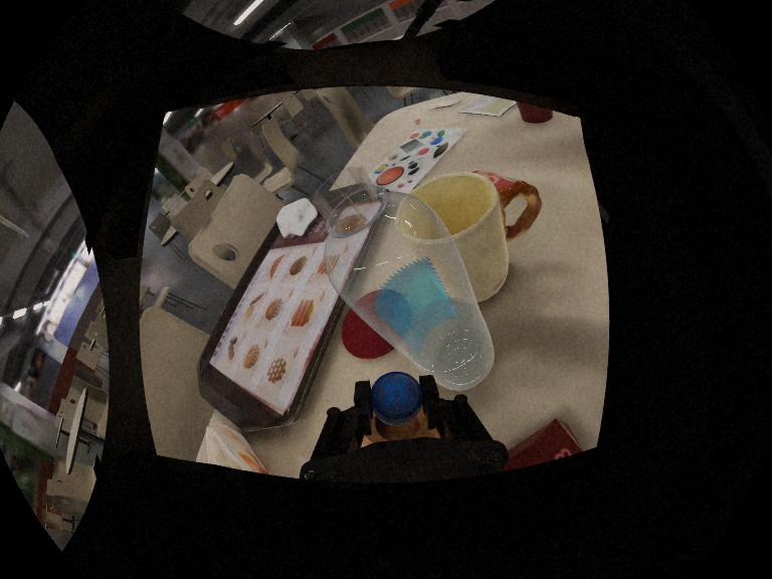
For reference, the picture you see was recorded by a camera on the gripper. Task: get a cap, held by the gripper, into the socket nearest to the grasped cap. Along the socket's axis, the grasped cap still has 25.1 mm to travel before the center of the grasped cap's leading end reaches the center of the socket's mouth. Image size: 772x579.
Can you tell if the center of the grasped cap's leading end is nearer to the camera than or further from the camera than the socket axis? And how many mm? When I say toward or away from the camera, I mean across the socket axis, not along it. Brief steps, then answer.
Leading end at (396, 402), socket at (397, 421)
Gap along the axis ≈ 25.1 mm
Pushed straight in, it lands at (397, 418)
Its miss has a component of 2.6 px further from the camera
Scale that way ≈ 1.25 px/mm
Offset = 2.6 / 1.25 = 2.1 mm
Final answer: Further, 2.1 mm
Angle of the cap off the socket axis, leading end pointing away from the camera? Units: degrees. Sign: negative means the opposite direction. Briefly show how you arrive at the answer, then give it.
Leading end at (396, 402)
10 mm back along its center line: (396, 397)
If it were straight, that would be at (396, 395)
The difference has a component of 1.8 px nearer to the camera
At about 1.41 px/mm, that's 1.8 / 1.41 = 1.3 mm
Its back end leans asin(1.3 / 10) = 7° that way, so its leading end points further from the camera
Final answer: 7
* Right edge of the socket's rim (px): (420, 420)
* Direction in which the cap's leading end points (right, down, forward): [0.05, 0.68, 0.74]
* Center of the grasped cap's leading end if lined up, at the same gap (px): (397, 405)
